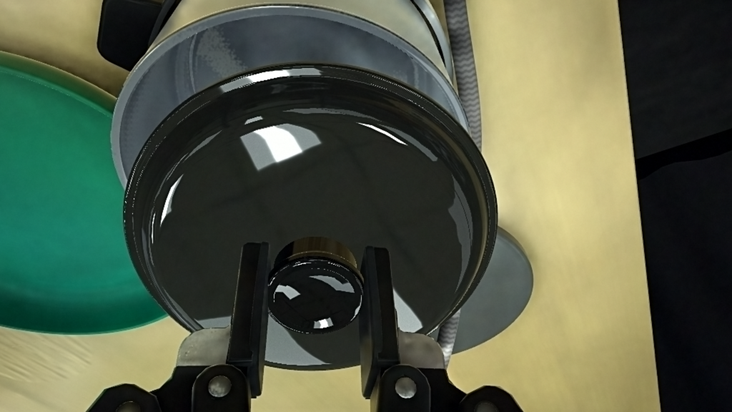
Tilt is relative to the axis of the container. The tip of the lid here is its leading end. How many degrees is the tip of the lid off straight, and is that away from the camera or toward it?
12°, away from the camera
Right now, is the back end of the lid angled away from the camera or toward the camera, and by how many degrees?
Toward the camera, 12 degrees
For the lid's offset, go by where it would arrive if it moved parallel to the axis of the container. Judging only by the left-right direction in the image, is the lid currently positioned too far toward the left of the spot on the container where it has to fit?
No
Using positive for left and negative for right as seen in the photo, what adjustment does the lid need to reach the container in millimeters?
+7.8 mm
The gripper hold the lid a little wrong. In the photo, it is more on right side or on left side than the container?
Right side
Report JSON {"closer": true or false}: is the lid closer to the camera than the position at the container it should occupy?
{"closer": false}
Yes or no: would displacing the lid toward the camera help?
Yes
